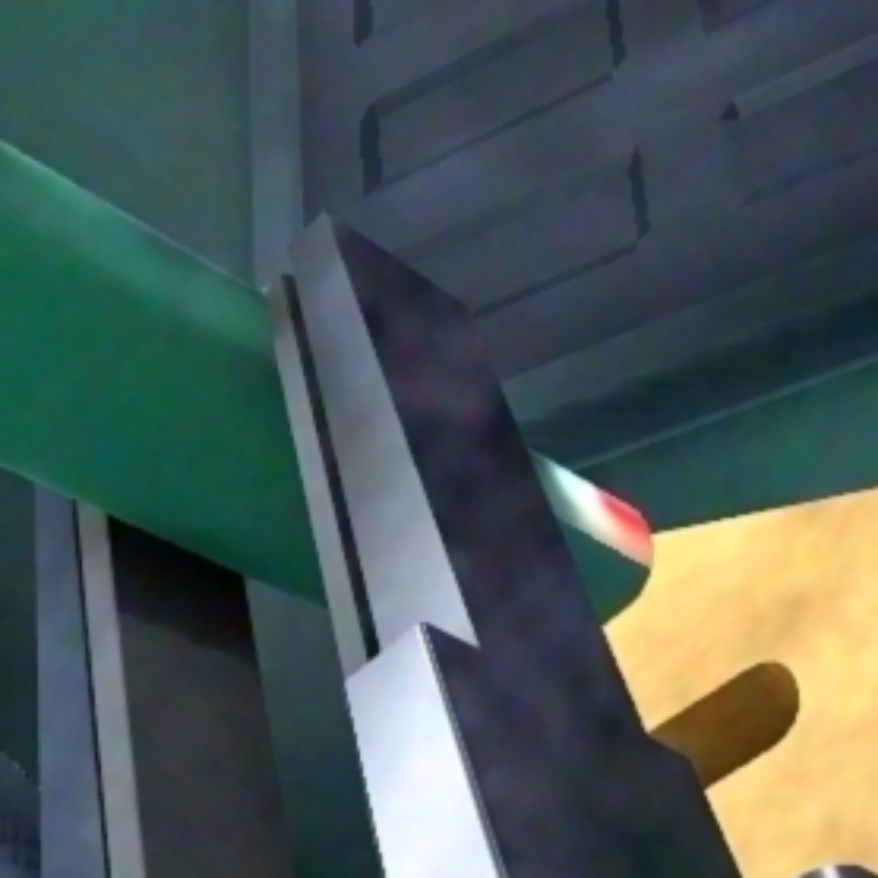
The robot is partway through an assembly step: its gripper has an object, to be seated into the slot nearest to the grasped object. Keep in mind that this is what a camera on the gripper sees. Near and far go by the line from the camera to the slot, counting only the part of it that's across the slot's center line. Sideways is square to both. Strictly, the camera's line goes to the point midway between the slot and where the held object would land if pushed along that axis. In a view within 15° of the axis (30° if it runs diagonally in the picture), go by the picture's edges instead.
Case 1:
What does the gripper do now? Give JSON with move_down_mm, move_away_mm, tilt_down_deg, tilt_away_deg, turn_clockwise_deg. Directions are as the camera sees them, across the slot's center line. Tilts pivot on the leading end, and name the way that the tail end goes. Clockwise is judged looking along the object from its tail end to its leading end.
{"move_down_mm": 1.7, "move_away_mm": -0.2, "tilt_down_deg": -10, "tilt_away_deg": 12, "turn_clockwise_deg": 0}
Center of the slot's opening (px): [703, 743]
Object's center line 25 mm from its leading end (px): [378, 504]
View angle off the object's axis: 44°
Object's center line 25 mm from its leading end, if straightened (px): [383, 438]
